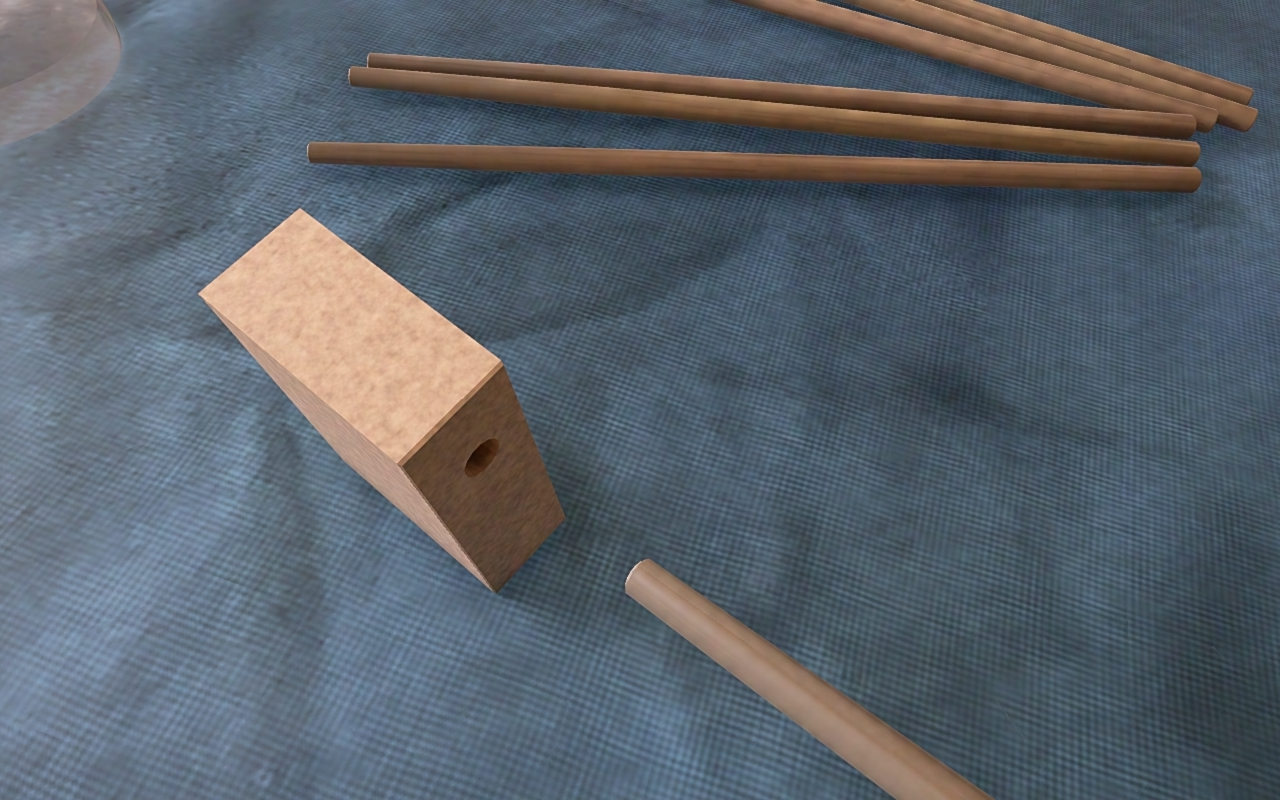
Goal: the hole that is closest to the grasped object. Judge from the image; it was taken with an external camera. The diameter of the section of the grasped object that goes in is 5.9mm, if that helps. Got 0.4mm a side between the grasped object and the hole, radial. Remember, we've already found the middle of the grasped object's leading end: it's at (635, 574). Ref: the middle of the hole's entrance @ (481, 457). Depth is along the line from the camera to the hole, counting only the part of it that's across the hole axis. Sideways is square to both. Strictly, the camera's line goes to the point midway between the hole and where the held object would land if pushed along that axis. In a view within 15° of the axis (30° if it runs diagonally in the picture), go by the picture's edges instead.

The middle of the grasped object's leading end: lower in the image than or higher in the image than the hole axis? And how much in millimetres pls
Higher, 0.9 mm

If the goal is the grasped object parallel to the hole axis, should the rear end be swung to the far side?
Yes

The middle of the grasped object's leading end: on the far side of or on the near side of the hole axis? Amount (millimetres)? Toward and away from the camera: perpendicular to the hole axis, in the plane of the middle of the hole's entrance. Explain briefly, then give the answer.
Leading end at (635, 574), hole at (481, 457)
Gap along the axis ≈ 29.3 mm
Pushed straight in, it lands at (470, 440)
Its miss has a component of 20.3 px to the near side
Scale that way ≈ 3.21 px/mm
Offset = 20.3 / 3.21 = 6.3 mm
=> Near side, 6.3 mm

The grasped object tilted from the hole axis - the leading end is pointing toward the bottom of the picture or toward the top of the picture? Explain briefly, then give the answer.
Leading end at (635, 574)
30 mm back along its center line: (843, 725)
If it were straight, that would be at (836, 737)
The difference has a component of 13.0 px toward the top of the picture
At about 9.04 px/mm, that's 13.0 / 9.04 = 1.4 mm
Its rear end leans asin(1.4 / 30) = 3° that way, so its leading end points toward the bottom of the picture
=> Down
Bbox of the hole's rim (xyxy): [464, 438, 498, 477]
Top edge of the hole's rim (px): (497, 439)
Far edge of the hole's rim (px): (489, 464)
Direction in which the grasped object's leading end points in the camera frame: [-0.77, -0.48, 0.42]
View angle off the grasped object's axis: 71 deg
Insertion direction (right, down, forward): [-0.76, -0.55, 0.34]
